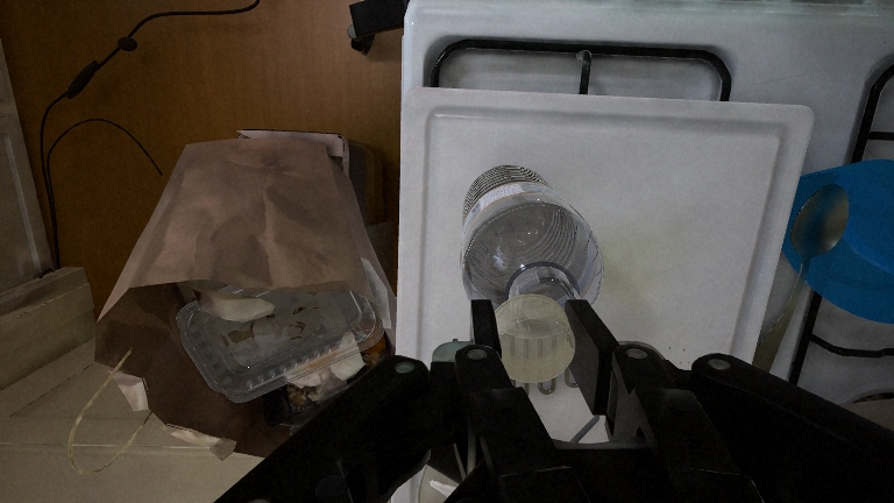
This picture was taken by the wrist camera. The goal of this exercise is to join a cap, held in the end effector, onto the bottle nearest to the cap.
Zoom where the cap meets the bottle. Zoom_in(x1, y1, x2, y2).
zoom_in(480, 260, 630, 410)
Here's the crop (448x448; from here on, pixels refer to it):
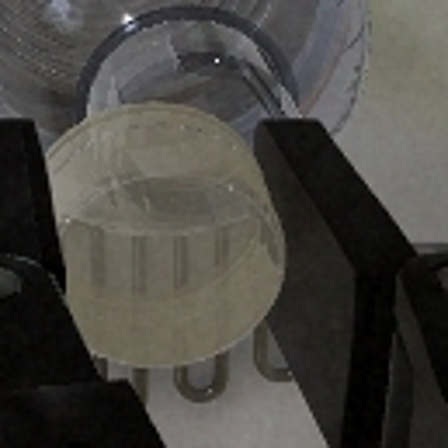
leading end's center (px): x=145, y=205
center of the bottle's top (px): x=198, y=146
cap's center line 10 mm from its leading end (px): x=159, y=256
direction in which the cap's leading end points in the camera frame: [0.00, -0.41, 0.91]
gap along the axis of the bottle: 7.5 mm
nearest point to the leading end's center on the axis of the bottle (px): x=208, y=171
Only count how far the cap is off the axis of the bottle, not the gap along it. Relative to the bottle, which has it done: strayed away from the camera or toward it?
away
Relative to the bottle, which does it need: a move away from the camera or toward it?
toward
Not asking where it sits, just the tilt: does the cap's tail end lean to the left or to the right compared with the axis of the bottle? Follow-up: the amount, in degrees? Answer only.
right, 0.1°
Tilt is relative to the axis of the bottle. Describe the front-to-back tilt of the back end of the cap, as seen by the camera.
Leaning away from the camera
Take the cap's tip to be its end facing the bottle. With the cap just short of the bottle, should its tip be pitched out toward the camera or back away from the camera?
Back away from the camera
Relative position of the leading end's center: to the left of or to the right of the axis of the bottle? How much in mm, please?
left, 8.1 mm
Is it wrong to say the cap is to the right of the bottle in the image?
Yes
